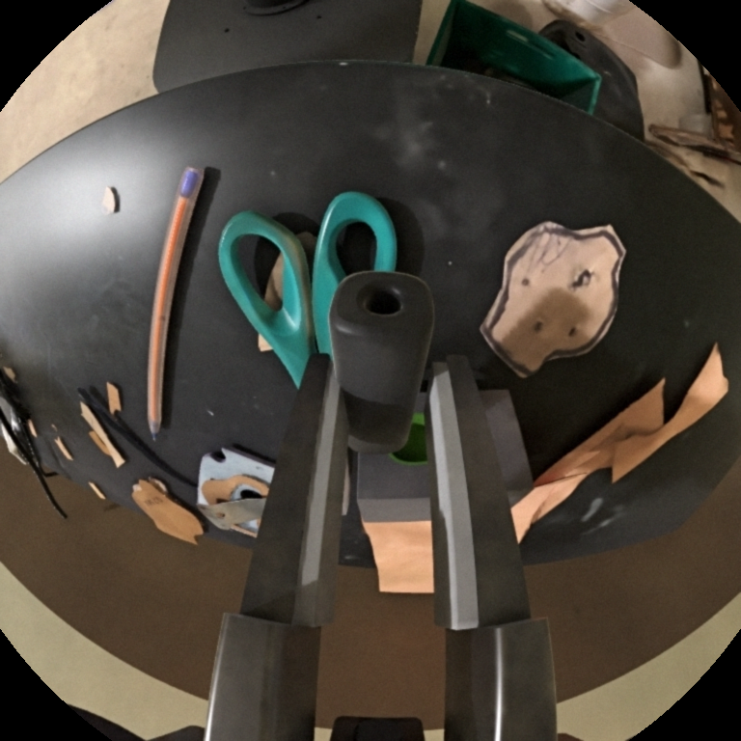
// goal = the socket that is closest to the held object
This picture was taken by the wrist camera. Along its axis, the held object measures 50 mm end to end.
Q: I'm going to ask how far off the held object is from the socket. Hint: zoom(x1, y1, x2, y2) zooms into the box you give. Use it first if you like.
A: zoom(220, 230, 580, 590)
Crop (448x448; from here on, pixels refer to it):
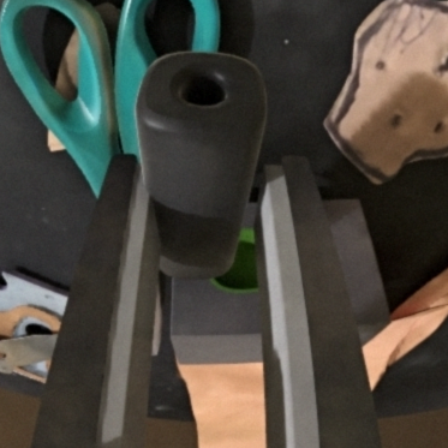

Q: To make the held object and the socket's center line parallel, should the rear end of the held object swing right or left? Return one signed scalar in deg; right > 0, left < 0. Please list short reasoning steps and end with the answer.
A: Leading end at [195, 246]
30 mm back along its center line: [200, 170]
If it were straight, that would be at [189, 156]
The difference has a component of 13.2 px right
At about 5.96 px/mm, that's 13.2 / 5.96 = 2.2 mm
Its rear end leans asin(2.2 / 30) = 4° that way, so its leading end points left
Answer: -4

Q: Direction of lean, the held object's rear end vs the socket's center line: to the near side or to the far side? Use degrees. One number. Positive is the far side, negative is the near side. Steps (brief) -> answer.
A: Leading end at [195, 246]
30 mm back along its center line: [200, 170]
If it were straight, that would be at [189, 156]
The difference has a component of 12.6 px to the near side
At about 4.43 px/mm, that's 12.6 / 4.43 = 2.8 mm
Its rear end leans asin(2.8 / 30) = 5° that way, so its leading end points to the far side
Answer: -5

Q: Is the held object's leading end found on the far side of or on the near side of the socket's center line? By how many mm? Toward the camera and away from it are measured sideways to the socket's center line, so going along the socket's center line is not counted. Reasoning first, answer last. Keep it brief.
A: Leading end at [195, 246], socket at [246, 259]
Gap along the axis ≈ 16.9 mm
Pushed straight in, it lands at [197, 278]
Its miss has a component of 21.5 px to the near side
Scale that way ≈ 3.26 px/mm
Offset = 21.5 / 3.26 = 6.6 mm
Answer: 6.6 mm to the near side

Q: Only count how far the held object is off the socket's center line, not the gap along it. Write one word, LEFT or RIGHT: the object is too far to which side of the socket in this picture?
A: LEFT

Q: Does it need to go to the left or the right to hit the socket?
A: right
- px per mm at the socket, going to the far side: 3.2
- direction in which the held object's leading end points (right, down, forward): [-0.02, 0.57, 0.82]
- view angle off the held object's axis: 25°
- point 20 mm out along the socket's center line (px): [252, 218]
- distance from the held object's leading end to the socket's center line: 14.6 mm
